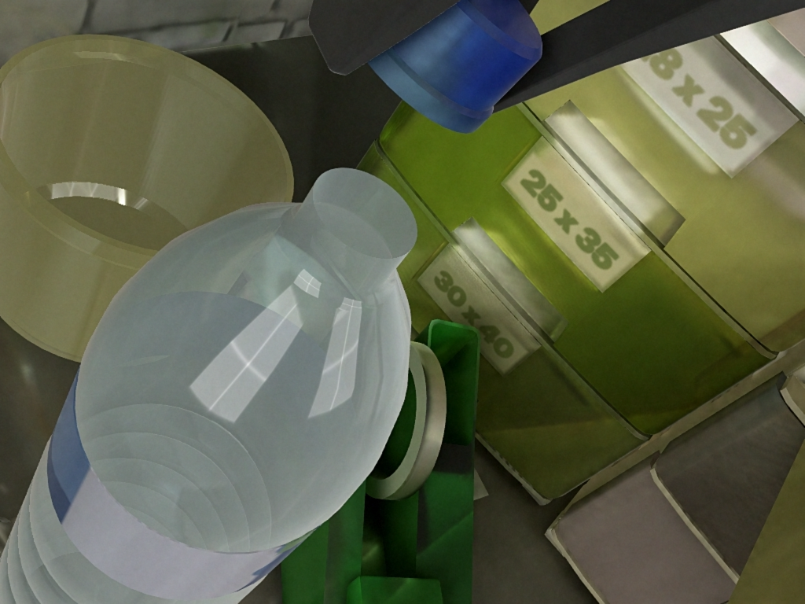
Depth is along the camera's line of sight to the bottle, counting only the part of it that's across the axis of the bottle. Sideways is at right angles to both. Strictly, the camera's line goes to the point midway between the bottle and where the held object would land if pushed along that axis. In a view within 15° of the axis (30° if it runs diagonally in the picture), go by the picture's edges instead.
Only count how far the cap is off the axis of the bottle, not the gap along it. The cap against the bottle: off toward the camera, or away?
away
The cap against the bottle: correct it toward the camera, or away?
toward the camera
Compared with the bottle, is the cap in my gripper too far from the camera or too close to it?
It's too far from the camera.
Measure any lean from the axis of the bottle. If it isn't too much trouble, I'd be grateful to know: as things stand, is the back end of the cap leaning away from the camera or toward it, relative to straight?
Away
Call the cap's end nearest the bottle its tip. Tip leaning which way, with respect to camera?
Toward the camera.
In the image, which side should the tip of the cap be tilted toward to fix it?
Right
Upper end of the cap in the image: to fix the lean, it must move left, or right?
left
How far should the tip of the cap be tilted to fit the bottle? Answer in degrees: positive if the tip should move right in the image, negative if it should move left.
+8.3°
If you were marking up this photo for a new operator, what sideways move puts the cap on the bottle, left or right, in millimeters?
Right, 8.6 mm
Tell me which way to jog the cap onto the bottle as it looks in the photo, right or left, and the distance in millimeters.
Right, 8.6 millimeters
